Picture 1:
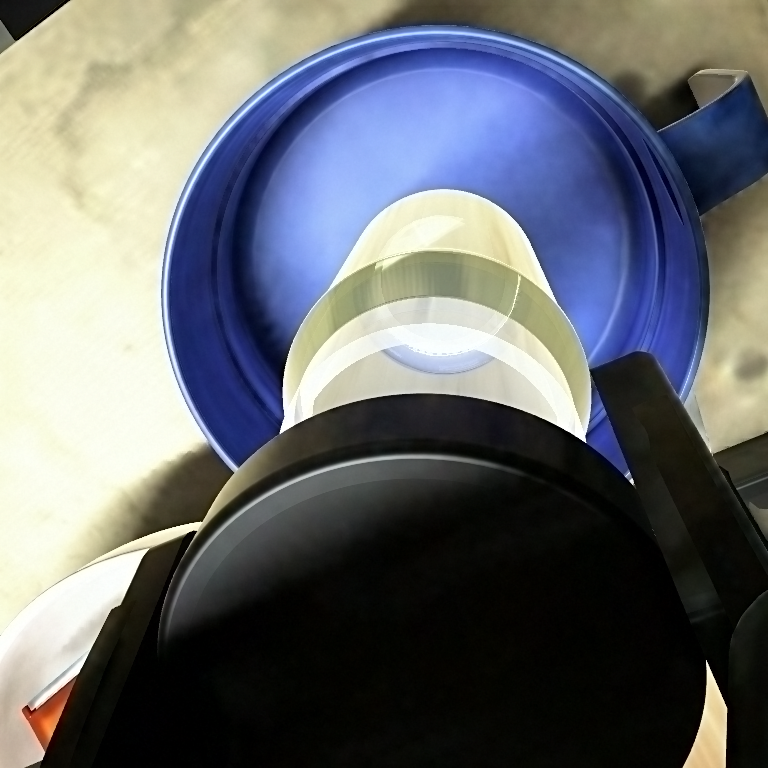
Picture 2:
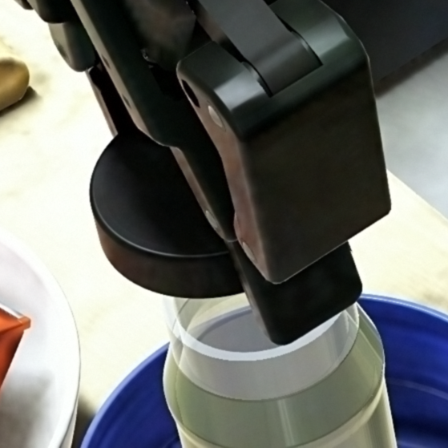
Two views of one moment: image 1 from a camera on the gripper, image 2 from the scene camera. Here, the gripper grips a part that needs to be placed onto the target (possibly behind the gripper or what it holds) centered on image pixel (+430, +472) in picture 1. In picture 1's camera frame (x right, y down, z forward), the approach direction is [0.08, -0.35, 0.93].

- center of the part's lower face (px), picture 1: (428, 617)
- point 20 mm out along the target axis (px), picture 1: (424, 557)
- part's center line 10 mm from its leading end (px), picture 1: (423, 684)
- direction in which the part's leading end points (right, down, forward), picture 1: [0.09, -0.36, 0.93]
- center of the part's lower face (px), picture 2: (218, 211)
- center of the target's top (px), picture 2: (256, 290)
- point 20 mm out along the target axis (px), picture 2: (241, 222)
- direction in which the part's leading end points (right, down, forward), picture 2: [0.13, 0.73, 0.67]
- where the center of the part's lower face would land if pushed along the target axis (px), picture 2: (237, 295)
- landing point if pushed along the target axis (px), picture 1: (434, 500)
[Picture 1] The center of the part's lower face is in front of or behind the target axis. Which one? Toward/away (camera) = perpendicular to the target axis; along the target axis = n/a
behind
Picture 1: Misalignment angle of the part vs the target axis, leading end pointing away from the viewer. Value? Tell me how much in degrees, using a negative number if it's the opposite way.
0
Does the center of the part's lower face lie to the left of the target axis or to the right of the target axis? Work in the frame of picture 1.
right
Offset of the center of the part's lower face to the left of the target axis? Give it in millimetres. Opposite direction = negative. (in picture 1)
-0.8
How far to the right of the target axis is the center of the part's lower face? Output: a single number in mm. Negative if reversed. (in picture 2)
-4.1
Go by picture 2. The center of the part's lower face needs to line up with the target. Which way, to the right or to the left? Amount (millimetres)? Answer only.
right, 4.1 mm
